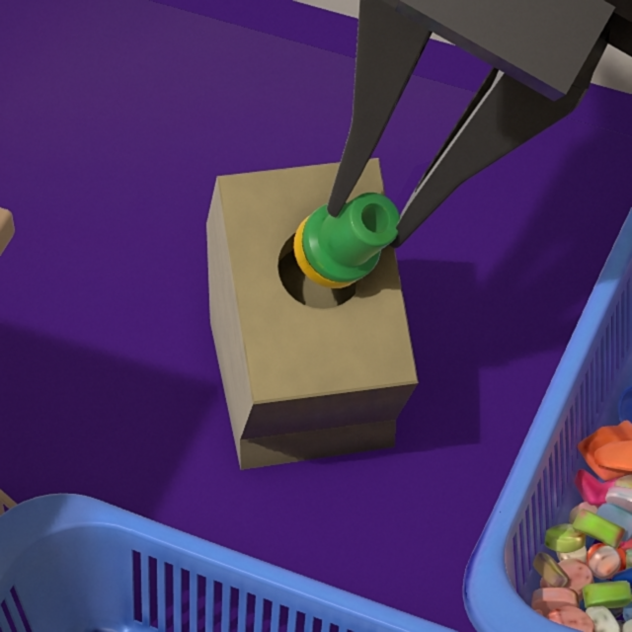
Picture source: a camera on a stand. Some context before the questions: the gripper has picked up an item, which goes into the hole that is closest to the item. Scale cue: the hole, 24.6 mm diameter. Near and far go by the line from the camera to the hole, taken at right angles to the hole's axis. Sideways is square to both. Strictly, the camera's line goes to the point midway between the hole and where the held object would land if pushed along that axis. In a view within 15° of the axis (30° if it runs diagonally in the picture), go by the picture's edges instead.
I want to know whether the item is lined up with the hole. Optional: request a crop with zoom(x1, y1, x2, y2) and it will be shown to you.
zoom(210, 140, 400, 330)
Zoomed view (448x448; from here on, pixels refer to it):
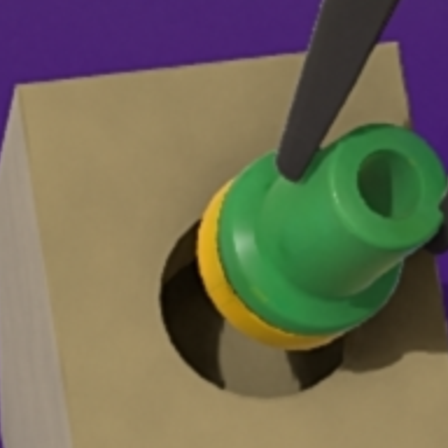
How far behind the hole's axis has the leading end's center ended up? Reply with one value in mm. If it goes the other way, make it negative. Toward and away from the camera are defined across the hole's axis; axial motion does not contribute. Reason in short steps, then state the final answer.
Leading end at [282, 260], hole at [262, 299]
Gap along the axis ≈ 4.6 mm
Pushed straight in, it lands at [278, 271]
Its miss has a component of 31.6 px away from the viewer
Scale that way ≈ 7.92 px/mm
Offset = 31.6 / 7.92 = 4.0 mm
So: 4.0
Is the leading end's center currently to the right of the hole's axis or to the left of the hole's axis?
right
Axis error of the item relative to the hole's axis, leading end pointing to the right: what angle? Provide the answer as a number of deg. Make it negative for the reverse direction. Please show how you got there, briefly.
Leading end at [282, 260]
30 mm back along its center line: [386, 187]
If it were straight, that would be at [313, 180]
The difference has a component of 70.0 px to the right
At about 8.76 px/mm, that's 70.0 / 8.76 = 8.0 mm
Its rear end leans asin(8.0 / 30) = 15° that way, so its leading end points to the left
So: -15
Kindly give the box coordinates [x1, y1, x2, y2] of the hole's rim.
[159, 201, 364, 398]
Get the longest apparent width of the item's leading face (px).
188 px
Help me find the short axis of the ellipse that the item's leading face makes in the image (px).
164 px
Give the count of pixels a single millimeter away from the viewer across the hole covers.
7.9
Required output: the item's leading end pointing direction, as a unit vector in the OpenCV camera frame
[-0.39, 0.25, 0.89]
